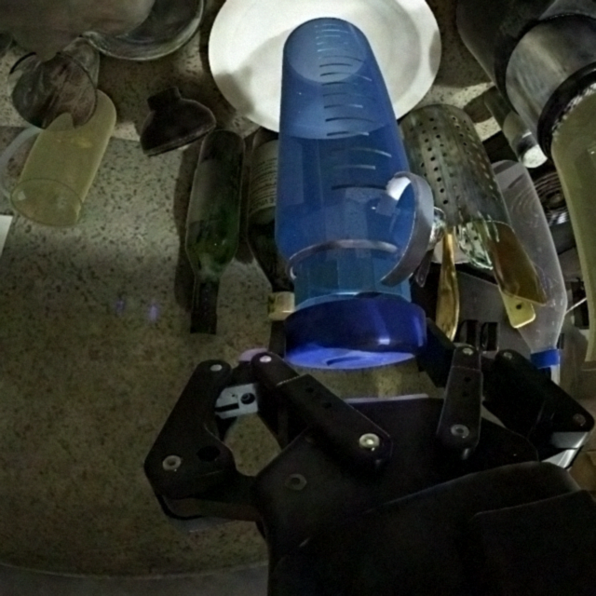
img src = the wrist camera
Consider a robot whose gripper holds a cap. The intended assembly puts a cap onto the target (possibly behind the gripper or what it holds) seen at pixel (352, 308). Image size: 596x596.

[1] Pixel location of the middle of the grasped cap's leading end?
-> [354, 320]

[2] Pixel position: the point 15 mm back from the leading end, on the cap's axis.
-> [356, 349]

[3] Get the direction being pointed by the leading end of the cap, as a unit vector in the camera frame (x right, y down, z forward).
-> [0.00, -0.94, 0.35]

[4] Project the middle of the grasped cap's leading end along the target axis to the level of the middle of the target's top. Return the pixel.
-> [353, 301]

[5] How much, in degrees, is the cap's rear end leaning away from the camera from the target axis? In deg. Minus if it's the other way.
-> -5

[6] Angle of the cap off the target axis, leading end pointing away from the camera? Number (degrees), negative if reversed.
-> 5

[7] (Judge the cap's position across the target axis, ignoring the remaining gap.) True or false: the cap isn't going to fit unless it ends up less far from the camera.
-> False

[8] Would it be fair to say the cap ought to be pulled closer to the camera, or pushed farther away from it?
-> pushed
